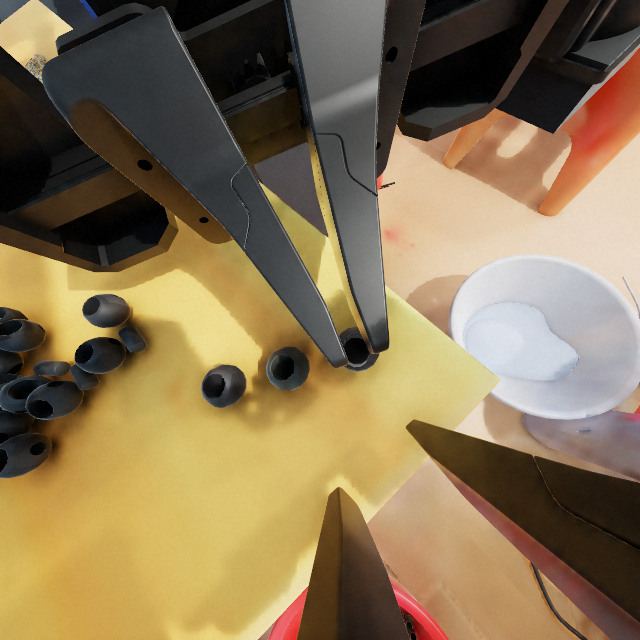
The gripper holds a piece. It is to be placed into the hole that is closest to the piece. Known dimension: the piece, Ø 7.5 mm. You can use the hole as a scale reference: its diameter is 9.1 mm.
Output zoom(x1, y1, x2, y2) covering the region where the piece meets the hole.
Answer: zoom(320, 310, 420, 410)
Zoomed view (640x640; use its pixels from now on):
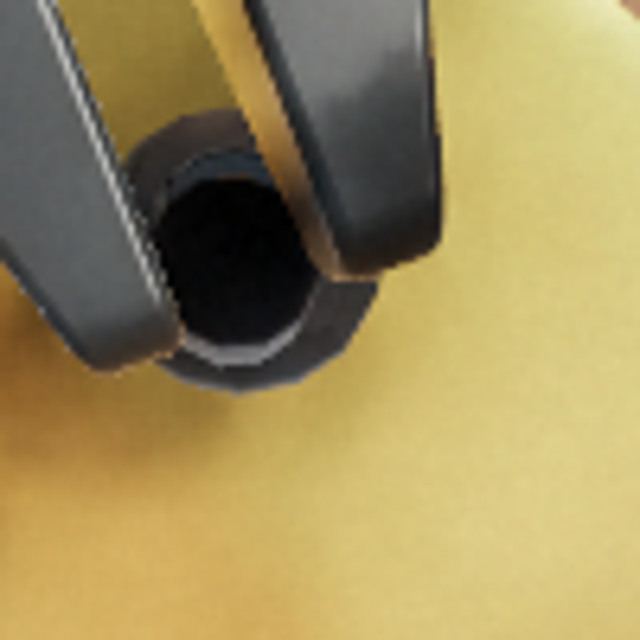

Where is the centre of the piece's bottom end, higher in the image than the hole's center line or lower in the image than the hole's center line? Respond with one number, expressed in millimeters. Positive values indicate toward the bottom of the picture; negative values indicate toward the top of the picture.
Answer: 4.1

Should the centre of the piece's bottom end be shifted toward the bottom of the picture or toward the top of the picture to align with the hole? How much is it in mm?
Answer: Up, 4.1 mm
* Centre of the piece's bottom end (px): (230, 290)
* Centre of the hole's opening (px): (235, 232)
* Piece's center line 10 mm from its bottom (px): (232, 267)
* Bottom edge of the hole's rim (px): (238, 312)
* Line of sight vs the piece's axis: 6 degrees
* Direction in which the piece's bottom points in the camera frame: [0.15, 0.26, 0.95]

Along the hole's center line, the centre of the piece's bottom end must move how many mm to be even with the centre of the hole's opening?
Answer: Unclear from nearly end-on: about 2 to 13 mm. A look from the side would settle it.
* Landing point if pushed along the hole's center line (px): (231, 304)
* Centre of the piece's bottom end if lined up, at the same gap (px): (235, 211)
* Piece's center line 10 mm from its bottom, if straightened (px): (230, 270)
